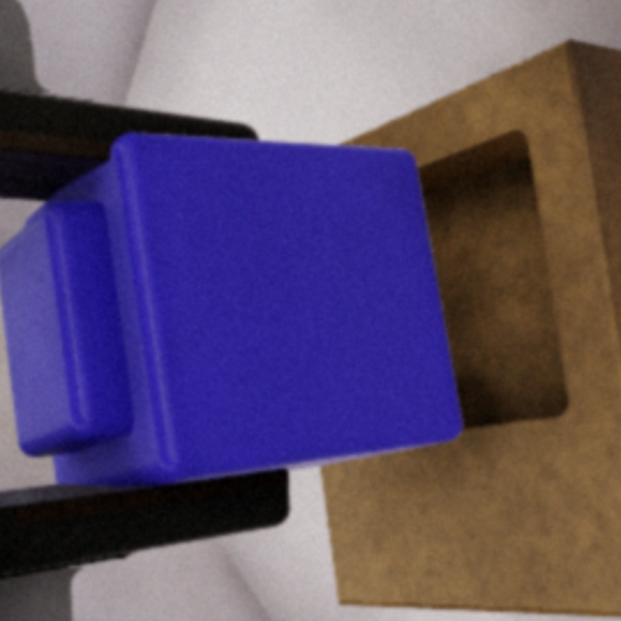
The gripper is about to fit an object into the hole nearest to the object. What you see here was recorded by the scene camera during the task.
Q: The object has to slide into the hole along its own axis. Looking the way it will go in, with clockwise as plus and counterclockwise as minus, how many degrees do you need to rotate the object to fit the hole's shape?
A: +2.7°
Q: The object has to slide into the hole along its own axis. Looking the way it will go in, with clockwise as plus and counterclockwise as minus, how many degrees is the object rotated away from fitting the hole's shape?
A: -2.7°
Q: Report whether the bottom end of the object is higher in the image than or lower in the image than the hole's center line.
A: Lower
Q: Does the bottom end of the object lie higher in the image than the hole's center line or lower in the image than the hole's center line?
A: Lower
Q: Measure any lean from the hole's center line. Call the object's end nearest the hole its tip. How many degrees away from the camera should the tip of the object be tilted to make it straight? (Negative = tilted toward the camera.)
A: 5.6°
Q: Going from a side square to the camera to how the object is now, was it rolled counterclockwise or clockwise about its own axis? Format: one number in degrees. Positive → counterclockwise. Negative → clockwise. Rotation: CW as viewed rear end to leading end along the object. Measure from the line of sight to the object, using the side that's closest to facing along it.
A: 10.6
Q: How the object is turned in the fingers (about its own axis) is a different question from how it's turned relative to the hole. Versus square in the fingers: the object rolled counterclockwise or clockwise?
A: Counterclockwise
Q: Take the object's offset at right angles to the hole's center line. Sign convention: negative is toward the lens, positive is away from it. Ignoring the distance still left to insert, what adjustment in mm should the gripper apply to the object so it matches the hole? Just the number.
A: -4.1
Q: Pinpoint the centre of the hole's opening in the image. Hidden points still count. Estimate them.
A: [452, 293]
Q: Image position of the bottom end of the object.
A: [368, 317]
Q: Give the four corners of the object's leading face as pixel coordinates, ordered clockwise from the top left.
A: [283, 220], [420, 145], [472, 437], [322, 465]
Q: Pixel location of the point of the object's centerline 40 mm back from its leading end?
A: [79, 333]
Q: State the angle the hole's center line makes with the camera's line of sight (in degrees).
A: 42.7 deg
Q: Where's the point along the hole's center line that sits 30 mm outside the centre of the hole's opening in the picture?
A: [278, 297]
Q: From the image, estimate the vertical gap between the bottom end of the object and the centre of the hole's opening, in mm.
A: 11.9 mm
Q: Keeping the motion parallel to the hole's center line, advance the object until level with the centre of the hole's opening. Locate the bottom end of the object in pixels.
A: [431, 314]
